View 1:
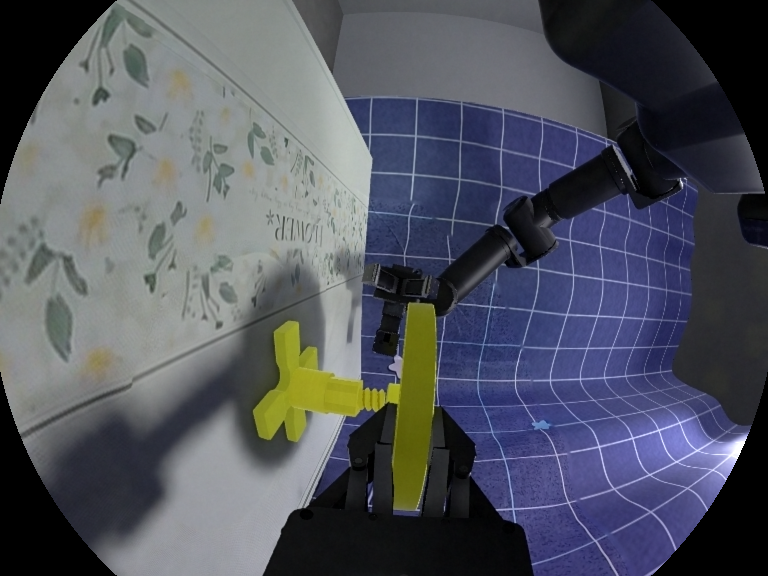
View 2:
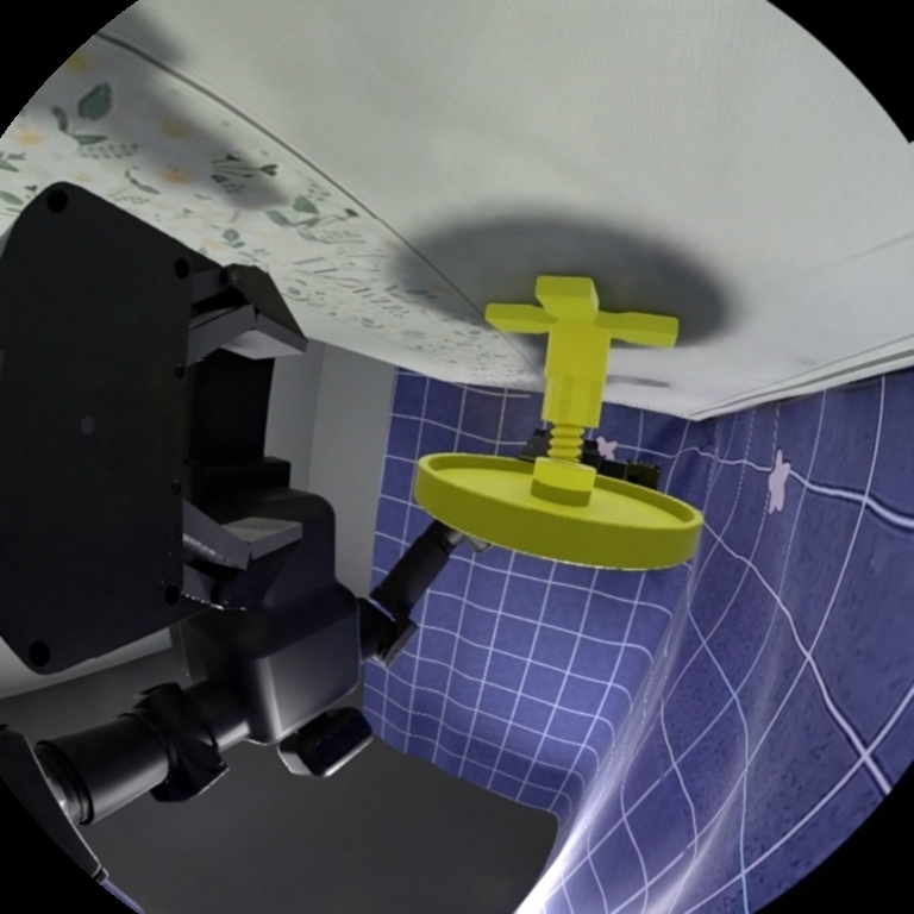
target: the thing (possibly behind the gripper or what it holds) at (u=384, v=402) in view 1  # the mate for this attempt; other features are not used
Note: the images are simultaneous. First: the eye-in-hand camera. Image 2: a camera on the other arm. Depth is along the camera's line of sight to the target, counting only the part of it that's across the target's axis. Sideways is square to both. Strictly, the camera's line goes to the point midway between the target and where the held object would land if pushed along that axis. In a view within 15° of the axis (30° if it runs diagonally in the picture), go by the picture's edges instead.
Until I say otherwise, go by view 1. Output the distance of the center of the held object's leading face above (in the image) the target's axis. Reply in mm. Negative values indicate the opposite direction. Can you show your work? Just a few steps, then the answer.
Leading end at (386, 404), target at (384, 402)
Gap along the axis ≈ 2.8 mm
Pushed straight on, it lands at (383, 404)
Its miss has a component of 1.7 px down in the image
Scale that way ≈ 1.04 px/mm
Offset = 1.7 / 1.04 = 1.6 mm
Final answer: -1.6
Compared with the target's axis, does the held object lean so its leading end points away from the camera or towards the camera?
Away
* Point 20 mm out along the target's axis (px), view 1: (405, 404)
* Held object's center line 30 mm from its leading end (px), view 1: (419, 407)
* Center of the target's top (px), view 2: (564, 458)
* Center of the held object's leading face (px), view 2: (566, 463)
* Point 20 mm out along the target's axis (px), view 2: (559, 488)
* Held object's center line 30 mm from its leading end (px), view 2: (557, 506)
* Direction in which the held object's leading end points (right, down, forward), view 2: [0.16, -0.98, -0.13]
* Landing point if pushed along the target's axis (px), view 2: (567, 459)
